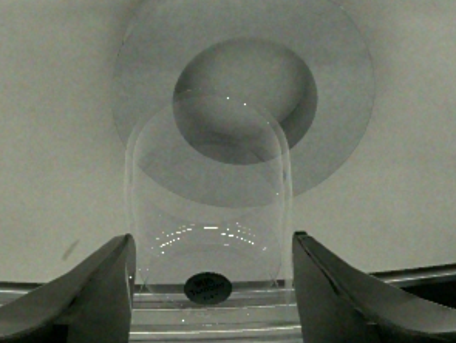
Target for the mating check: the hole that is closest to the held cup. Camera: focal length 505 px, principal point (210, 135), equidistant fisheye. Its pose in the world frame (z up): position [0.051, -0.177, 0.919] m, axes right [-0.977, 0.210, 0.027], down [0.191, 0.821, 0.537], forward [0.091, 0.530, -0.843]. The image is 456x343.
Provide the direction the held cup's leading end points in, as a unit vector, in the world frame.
[0.00, 0.07, -1.00]
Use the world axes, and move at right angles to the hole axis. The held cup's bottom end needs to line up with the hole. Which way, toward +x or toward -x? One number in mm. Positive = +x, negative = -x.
-18.6
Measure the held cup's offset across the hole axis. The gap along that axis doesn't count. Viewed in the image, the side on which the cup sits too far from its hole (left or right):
Left
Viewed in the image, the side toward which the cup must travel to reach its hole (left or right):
Right
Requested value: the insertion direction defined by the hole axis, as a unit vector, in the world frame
[0.00, 0.00, -1.00]
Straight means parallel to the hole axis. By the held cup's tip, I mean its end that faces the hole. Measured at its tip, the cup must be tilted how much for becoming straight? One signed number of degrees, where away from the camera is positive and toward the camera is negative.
-4°
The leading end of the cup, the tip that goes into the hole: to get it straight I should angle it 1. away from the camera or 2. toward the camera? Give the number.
2
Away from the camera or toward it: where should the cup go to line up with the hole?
Toward it
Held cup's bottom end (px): (207, 164)
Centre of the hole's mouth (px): (245, 105)
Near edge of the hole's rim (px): (239, 37)
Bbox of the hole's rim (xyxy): [172, 37, 317, 165]
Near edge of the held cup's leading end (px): (197, 88)
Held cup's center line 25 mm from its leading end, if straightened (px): (209, 206)
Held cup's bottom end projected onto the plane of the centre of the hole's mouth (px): (205, 117)
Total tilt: 4°
